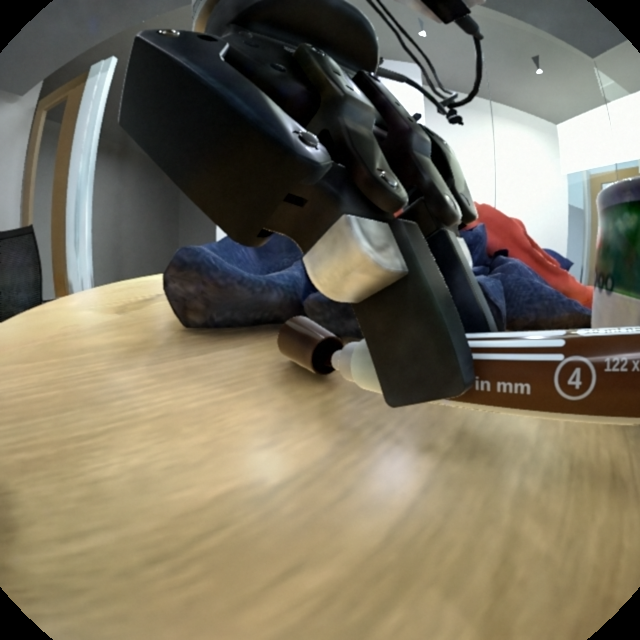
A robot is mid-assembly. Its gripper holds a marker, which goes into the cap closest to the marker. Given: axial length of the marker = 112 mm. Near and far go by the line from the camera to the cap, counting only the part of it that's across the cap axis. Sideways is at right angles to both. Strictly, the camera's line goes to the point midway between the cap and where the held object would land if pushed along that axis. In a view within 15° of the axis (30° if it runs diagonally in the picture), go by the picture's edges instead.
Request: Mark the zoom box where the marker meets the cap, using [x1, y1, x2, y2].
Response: [270, 300, 380, 410]
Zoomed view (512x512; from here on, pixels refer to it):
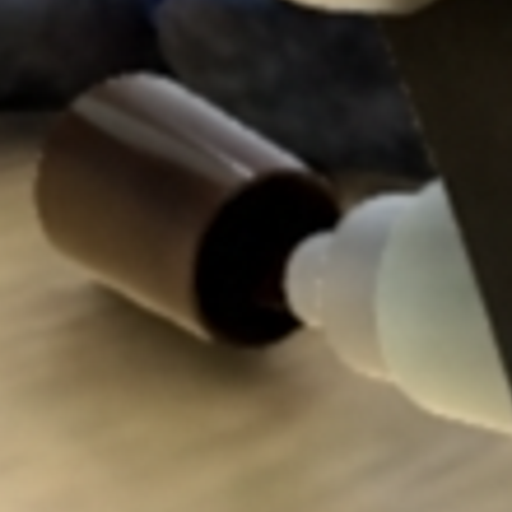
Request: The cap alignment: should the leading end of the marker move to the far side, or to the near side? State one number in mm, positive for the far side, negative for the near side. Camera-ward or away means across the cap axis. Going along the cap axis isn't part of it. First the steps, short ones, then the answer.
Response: Leading end at (262, 280), cap at (271, 261)
Gap along the axis ≈ 1.8 mm
Pushed straight in, it lands at (249, 272)
Its miss has a component of 13.3 px to the near side
Scale that way ≈ 9.65 px/mm
Offset = 13.3 / 9.65 = 1.4 mm
So: 1.4
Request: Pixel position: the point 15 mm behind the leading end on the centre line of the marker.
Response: (399, 295)
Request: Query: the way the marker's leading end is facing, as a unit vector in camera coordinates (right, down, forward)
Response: [-0.60, 0.04, 0.80]
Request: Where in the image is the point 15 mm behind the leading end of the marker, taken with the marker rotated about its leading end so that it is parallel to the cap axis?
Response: (388, 356)
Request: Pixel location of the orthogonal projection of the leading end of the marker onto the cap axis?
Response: (284, 269)
